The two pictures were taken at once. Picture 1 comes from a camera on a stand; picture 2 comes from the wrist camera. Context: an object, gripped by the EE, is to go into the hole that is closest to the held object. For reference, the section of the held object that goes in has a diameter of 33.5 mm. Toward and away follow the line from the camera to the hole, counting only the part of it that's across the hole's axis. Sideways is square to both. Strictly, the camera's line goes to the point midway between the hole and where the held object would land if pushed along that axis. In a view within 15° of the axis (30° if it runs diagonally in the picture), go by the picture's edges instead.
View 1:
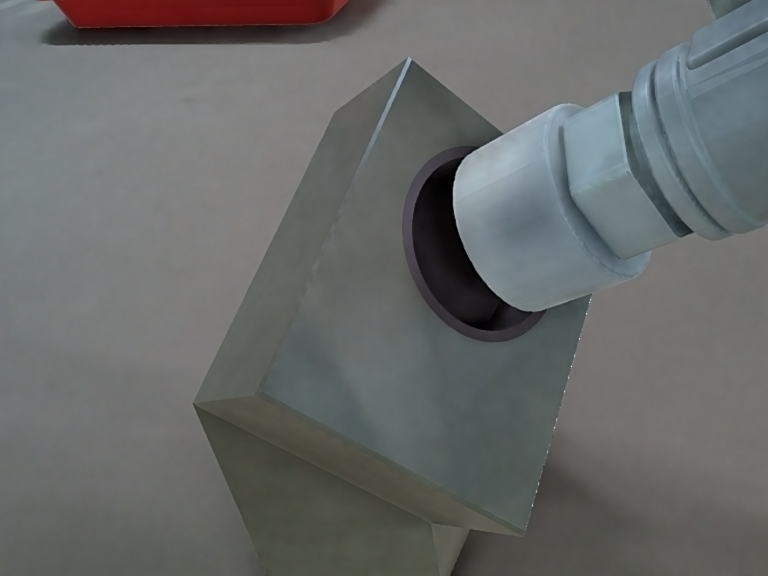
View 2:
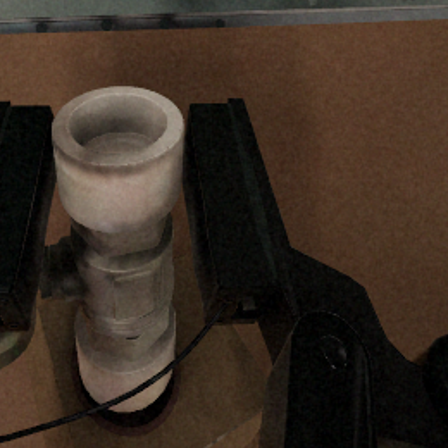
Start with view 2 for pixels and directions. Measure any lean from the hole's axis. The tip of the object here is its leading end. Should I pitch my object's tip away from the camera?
No.
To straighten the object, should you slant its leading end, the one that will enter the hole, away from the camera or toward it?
toward
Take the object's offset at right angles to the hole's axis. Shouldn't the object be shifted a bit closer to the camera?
No
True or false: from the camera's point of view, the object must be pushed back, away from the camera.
True
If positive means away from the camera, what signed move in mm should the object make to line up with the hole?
+1 mm
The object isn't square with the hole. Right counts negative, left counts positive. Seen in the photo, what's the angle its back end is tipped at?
13°
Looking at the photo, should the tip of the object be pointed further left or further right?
It should be pointed further left.
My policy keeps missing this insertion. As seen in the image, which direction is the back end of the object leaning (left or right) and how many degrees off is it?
Left, 13 degrees
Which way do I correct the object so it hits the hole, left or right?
right
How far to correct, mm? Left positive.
-1 mm
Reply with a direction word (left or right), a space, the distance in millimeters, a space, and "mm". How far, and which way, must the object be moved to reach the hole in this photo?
right 1 mm
